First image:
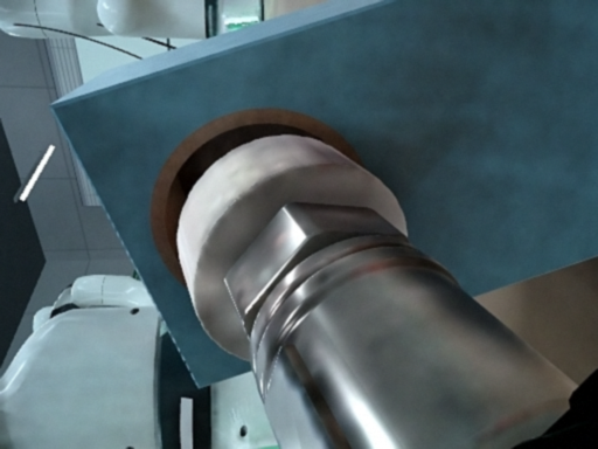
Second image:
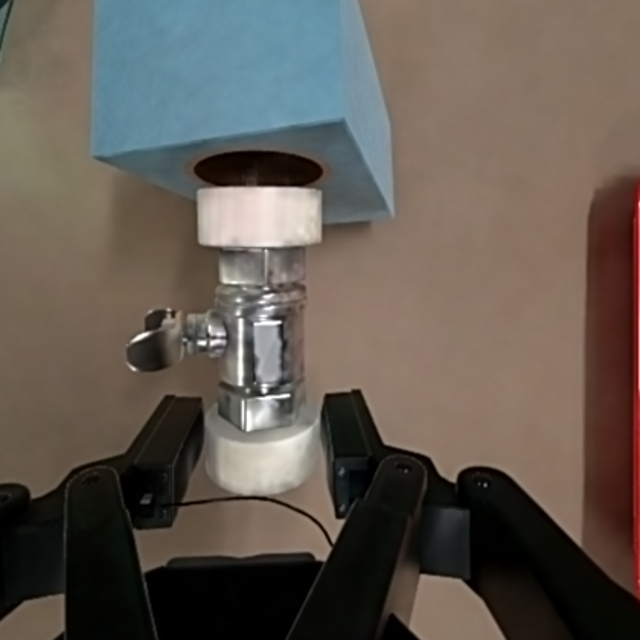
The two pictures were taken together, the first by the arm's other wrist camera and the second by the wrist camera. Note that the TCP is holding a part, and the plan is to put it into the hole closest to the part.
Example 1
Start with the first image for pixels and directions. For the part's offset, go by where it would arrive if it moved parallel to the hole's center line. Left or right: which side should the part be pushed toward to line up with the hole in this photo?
left

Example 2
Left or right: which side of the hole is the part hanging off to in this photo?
right

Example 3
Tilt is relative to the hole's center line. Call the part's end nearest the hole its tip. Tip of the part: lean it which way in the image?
Right

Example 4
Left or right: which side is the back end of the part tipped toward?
Right

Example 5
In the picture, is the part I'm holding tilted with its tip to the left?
Yes

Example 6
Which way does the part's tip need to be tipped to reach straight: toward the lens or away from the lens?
Away from the lens, by 4.1°.
